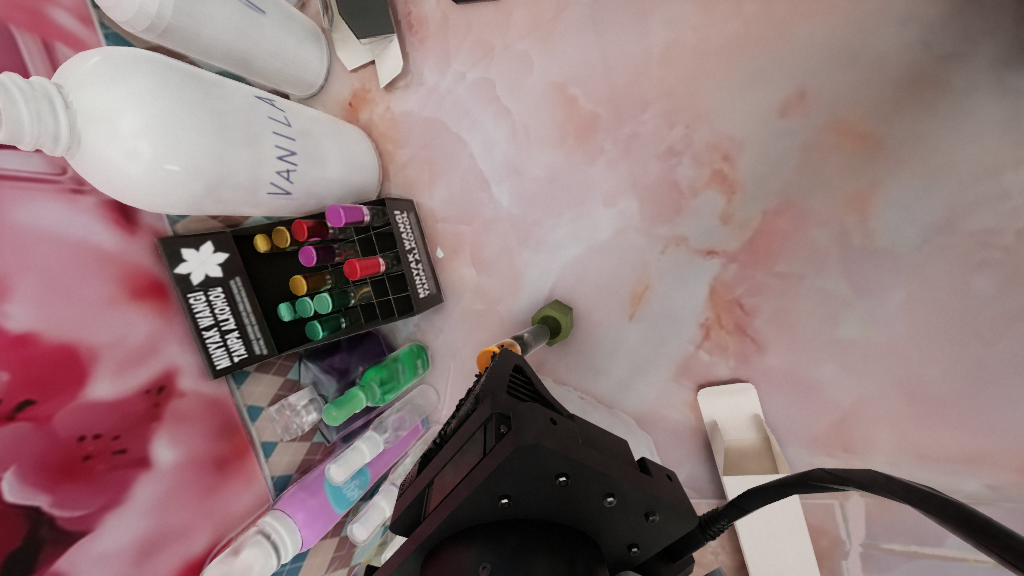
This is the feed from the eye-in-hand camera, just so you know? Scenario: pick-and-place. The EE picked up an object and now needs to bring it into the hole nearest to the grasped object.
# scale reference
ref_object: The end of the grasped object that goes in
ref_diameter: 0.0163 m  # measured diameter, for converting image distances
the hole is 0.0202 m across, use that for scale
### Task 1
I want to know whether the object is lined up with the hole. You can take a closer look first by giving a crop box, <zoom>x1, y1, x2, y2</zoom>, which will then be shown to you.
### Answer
<zoom>480, 280, 580, 380</zoom>
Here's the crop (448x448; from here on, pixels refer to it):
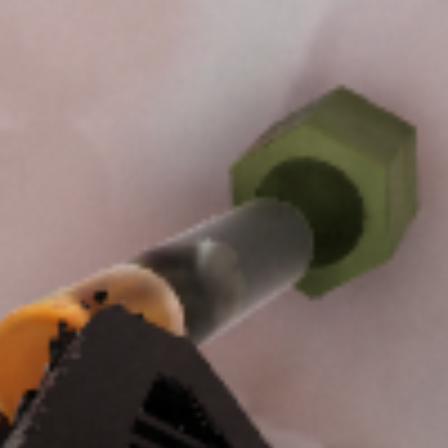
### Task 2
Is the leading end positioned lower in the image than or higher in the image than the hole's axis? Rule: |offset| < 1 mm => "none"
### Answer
Lower
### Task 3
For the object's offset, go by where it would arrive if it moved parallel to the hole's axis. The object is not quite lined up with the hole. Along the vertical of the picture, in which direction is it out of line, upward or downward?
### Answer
Downward
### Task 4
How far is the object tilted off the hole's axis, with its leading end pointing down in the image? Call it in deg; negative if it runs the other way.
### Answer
7
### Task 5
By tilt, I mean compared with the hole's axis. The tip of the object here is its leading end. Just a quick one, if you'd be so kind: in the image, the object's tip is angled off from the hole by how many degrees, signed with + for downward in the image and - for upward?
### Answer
+7°
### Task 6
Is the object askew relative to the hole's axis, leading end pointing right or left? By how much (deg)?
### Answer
Right, 5°
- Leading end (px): [272, 241]
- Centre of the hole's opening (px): [308, 212]
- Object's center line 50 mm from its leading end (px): [158, 305]
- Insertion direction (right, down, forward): [0.34, -0.18, 0.92]
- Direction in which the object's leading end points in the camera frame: [0.41, -0.06, 0.91]
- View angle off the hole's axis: 22°
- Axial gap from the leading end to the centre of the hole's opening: 4 mm
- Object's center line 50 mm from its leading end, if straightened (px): [184, 349]
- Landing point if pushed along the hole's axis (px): [277, 235]
